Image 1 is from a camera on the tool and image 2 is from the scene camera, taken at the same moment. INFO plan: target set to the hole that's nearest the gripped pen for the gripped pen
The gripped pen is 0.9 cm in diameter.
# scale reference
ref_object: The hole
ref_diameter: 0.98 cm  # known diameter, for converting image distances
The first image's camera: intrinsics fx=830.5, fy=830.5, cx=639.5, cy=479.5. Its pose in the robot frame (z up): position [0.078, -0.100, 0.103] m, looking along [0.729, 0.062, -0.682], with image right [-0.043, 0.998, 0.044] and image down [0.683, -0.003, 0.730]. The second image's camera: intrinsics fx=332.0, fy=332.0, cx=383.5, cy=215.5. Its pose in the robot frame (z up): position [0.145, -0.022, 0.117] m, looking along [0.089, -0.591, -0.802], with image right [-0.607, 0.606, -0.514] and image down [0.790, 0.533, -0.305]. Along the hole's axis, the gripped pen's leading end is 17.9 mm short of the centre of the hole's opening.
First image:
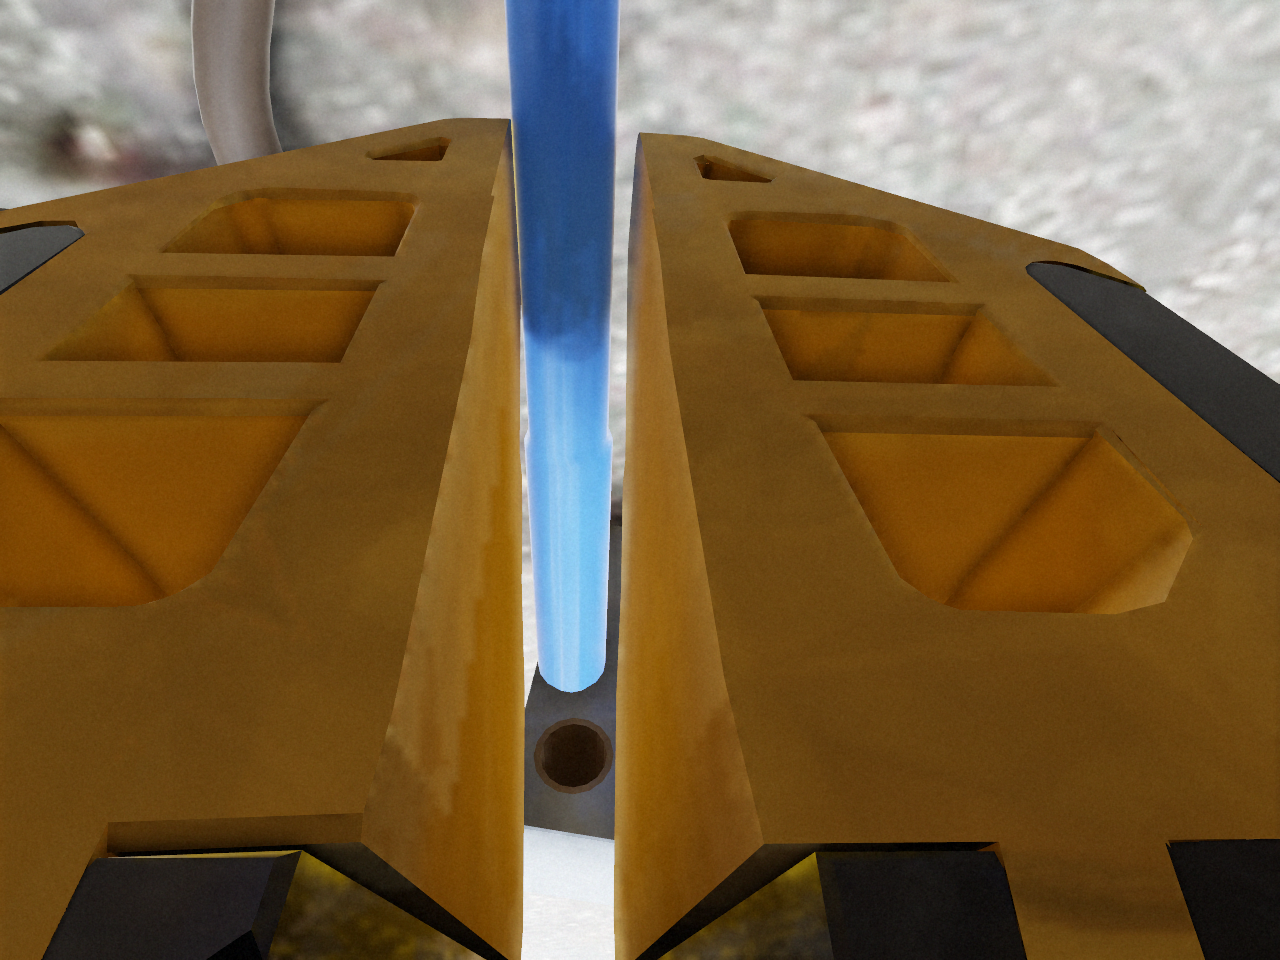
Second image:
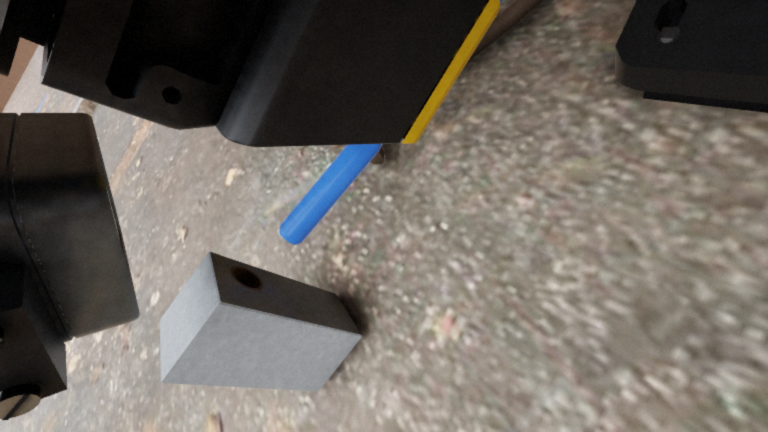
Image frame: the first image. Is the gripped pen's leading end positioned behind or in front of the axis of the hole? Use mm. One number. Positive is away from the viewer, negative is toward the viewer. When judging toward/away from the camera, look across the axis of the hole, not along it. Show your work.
The first image: leading end at [571, 670], hole at [573, 754]
The second image: leading end at [287, 238], hole at [247, 277]
Let g be the gap along the axis, d the offset away from the first image's camera, and s the offset to the right in the first image
s ≈ 0.1 mm
In the first image it looks 11.1 mm out along the axis: 0.42 g + 0.91 d = 11.1
In the second image it looks 17.2 mm out along the axis: 0.9 g + 0.31 d - 0.32 s = 17.2
Solving: g = 17.8 mm, d = 4.0 mm
Final answer: 4.0
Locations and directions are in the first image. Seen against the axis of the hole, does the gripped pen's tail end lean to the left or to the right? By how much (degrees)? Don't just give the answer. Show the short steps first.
Leading end at [571, 670]
50 mm back along its center line: [567, 376]
If it were straight, that would be at [562, 397]
The difference has a component of 5.7 px to the right
At about 10.44 px/mm, that's 5.7 / 10.44 = 0.5 mm
Its tail end leans asin(0.5 / 50) = 1° that way, so its leading end points to the left
Final answer: right, 1°
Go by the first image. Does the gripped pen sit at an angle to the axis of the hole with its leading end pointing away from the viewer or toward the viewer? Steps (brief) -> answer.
If it were straight, the gripped pen would be seen about 30° from end-on
It's seen about 34° from end-on
Its tail end leans 34 - 30 = 4° away from the viewer, so its leading end points toward the viewer
Final answer: toward
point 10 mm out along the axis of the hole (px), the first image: [572, 723]
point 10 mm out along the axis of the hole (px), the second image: [264, 254]
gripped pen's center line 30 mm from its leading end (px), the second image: [345, 168]
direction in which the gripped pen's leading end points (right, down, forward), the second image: [-0.64, 0.76, 0.04]
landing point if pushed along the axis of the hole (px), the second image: [257, 279]
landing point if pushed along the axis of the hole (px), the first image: [573, 730]
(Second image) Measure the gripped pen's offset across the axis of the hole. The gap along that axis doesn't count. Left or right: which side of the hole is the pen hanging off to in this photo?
right
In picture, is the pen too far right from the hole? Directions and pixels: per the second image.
Yes
